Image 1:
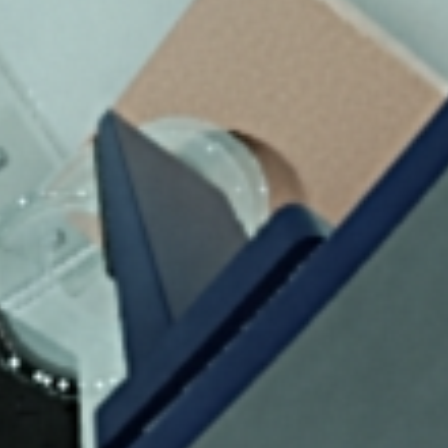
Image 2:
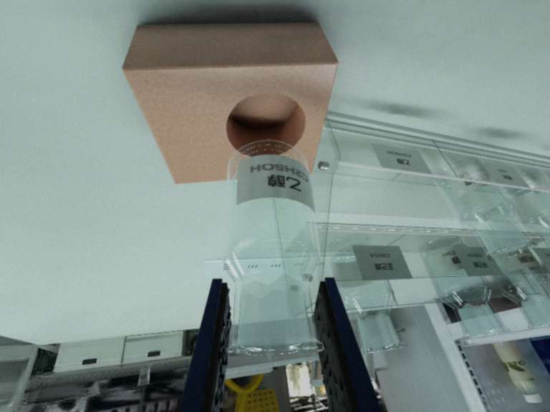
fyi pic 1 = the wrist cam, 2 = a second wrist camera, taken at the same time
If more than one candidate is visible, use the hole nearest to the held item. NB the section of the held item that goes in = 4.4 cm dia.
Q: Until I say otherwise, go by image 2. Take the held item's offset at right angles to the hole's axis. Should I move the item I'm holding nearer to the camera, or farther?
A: I should move it nearer.
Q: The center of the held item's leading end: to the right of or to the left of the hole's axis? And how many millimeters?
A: Left, 3 mm
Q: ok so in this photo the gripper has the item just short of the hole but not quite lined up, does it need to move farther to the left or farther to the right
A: farther to the right
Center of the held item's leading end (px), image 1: (183, 203)
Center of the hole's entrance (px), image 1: (226, 212)
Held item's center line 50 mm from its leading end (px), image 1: (132, 244)
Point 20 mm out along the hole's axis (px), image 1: (210, 232)
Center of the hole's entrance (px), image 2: (266, 129)
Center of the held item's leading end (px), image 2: (267, 168)
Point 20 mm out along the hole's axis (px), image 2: (270, 155)
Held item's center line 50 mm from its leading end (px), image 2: (270, 253)
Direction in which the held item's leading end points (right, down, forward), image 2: [-0.04, -0.84, 0.53]
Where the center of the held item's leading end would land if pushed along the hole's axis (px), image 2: (263, 142)
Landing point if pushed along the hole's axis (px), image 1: (202, 185)
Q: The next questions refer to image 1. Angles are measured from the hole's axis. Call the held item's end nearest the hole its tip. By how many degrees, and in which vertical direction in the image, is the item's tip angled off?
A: 5° down
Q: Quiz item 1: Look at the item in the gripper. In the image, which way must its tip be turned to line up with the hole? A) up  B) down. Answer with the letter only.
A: A
